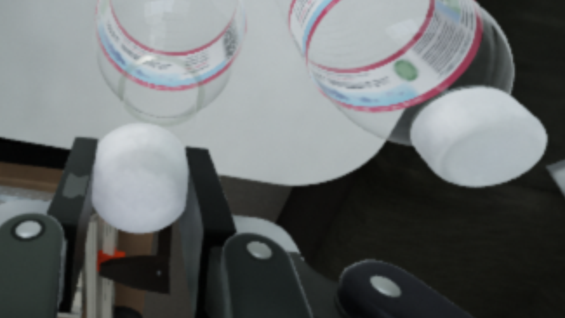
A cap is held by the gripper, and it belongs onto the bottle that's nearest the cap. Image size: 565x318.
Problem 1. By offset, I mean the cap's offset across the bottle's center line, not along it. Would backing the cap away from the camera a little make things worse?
Yes
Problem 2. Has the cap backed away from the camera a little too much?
Yes
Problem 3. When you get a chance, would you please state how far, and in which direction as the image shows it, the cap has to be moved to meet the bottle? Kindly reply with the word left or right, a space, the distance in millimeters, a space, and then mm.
right 3.0 mm
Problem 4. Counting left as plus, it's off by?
3.0 mm
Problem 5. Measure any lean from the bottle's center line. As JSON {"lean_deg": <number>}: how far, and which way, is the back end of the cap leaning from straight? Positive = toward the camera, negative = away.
{"lean_deg": 19.0}
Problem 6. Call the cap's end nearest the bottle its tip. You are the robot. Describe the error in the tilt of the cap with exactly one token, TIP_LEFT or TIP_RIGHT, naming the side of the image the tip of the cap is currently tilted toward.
TIP_LEFT
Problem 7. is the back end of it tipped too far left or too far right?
right
